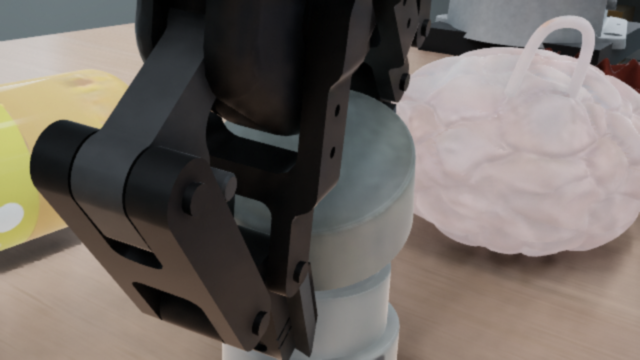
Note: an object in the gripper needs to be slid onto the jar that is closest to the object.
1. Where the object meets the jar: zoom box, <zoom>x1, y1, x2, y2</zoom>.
<zoom>150, 60, 430, 340</zoom>
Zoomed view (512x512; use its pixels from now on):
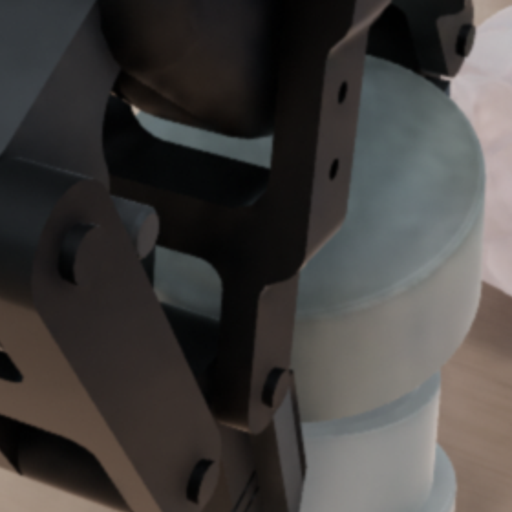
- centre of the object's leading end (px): (303, 277)
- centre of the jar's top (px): (298, 364)
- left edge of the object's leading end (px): (128, 281)
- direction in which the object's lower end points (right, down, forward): [0.06, 0.69, 0.72]
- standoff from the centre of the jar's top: 15 mm
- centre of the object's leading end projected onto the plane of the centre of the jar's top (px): (300, 364)
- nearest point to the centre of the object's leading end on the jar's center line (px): (301, 277)
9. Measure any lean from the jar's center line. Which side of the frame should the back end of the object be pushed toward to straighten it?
Right
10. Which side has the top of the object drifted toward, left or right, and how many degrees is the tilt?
Left, 5°
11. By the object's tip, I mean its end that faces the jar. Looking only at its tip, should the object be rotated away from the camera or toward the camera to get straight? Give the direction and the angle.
Toward the camera, 26°
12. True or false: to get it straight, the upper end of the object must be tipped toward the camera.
False
